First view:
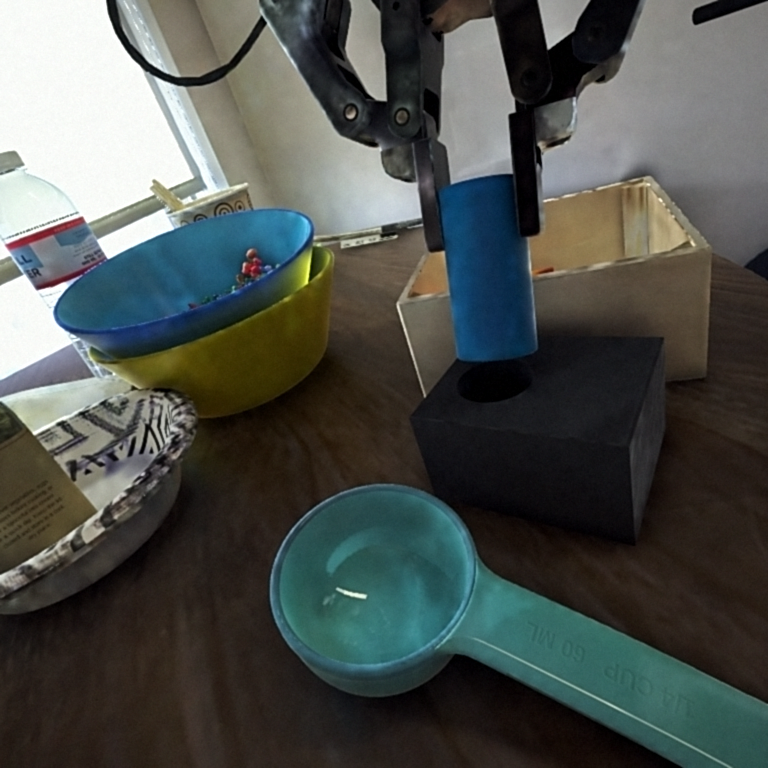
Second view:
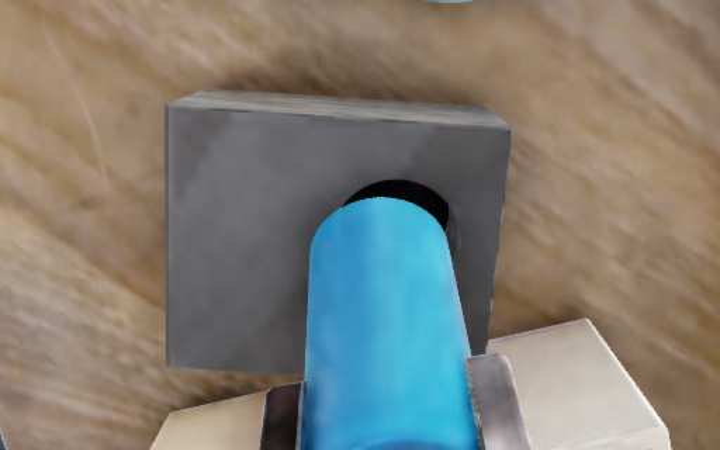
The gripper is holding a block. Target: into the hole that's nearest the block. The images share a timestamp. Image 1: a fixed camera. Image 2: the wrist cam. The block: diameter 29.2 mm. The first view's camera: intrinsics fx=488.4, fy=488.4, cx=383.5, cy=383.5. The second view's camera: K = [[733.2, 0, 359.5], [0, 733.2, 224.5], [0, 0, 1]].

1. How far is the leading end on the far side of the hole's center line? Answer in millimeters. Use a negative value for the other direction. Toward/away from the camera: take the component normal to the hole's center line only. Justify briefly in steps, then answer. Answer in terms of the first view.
The first view: leading end at (496, 353), hole at (494, 379)
The second view: leading end at (379, 253), hole at (395, 243)
Let g be the gap along the axis, d the offset away from the first view's camera, and s the offset to the right in the first view
s ≈ 2.9 mm
In the first view it looks 9.4 mm out along the axis: 0.85 g + 0.53 d = 9.4
In the second view it looks 1.8 mm out along the axis: 0.29 g + 0.91 d + 0.3 s = 1.8
Solving: g = 13.0 mm, d = -3.1 mm
=> -3.1
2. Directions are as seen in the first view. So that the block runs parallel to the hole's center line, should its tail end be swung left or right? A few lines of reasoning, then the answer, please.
Leading end at (496, 353)
50 mm back along its center line: (482, 213)
If it were straight, that would be at (468, 220)
The difference has a component of 15.8 px right
At about 3.08 px/mm, that's 15.8 / 3.08 = 5.1 mm
Its tail end leans asin(5.1 / 50) = 6° that way, so its leading end points left
=> Left
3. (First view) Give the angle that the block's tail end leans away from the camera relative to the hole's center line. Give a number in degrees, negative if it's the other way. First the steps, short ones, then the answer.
If it were straight, the block would be seen about 61° from end-on
It's seen about 80° from end-on
Its tail end leans 80 - 61 = 19° farther from the camera, so its leading end points closer to the camera
=> 19
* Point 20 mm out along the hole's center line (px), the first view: (484, 335)
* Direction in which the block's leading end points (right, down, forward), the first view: [0.15, 0.97, 0.20]
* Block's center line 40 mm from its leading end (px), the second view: (391, 399)
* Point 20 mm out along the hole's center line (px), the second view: (398, 271)
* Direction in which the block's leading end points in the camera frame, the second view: [-0.03, -0.58, 0.81]
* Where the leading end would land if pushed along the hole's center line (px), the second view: (378, 236)
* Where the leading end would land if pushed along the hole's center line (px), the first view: (502, 382)
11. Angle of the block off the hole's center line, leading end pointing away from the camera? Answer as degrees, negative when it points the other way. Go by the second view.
-20
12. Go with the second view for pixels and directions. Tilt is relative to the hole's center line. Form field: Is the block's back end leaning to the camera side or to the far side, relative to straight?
The back end leans 20° to the far side.
